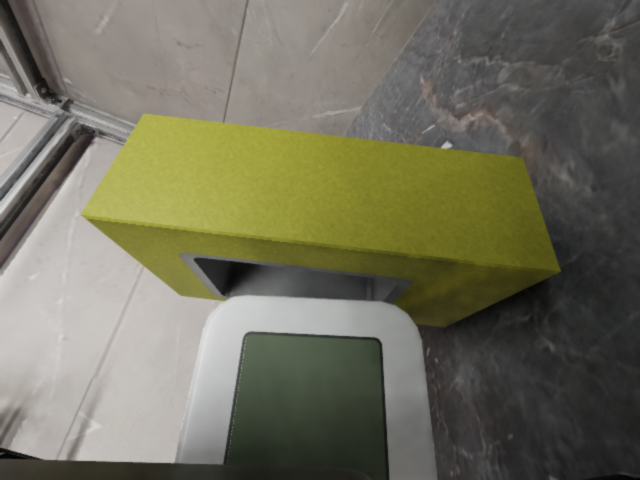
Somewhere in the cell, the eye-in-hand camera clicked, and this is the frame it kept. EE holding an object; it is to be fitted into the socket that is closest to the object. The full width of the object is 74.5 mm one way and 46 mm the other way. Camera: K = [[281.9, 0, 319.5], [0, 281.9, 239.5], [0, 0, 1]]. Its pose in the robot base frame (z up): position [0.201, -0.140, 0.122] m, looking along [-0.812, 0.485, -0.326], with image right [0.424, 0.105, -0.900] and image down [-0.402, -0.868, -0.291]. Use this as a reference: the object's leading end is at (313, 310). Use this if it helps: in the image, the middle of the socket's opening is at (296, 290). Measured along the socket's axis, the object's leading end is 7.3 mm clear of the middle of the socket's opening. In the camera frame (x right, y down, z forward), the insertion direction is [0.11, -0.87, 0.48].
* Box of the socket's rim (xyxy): [190, 256, 400, 314]
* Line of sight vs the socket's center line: 71.6°
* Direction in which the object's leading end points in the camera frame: [0.04, -0.89, 0.45]
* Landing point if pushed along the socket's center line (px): (315, 293)
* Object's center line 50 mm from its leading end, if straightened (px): (296, 456)
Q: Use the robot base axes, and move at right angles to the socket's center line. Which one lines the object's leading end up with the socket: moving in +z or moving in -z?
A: +z
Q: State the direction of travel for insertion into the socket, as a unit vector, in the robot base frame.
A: [0.00, 1.00, 0.00]
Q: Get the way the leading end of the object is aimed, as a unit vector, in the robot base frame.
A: [0.01, 1.00, 0.08]
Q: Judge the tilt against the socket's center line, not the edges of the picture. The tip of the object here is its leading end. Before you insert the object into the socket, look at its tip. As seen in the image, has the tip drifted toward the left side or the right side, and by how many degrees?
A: The left side, 3.9 degrees
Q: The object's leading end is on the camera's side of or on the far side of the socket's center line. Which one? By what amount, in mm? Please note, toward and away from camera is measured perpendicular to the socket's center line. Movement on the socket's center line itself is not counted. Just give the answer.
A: Far side, 1.5 mm
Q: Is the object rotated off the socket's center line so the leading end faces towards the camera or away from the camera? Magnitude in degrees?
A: Towards, 2.3°
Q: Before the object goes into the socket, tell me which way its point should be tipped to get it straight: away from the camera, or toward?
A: Away
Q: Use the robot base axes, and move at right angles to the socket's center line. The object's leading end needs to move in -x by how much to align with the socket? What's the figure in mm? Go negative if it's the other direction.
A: 1.5
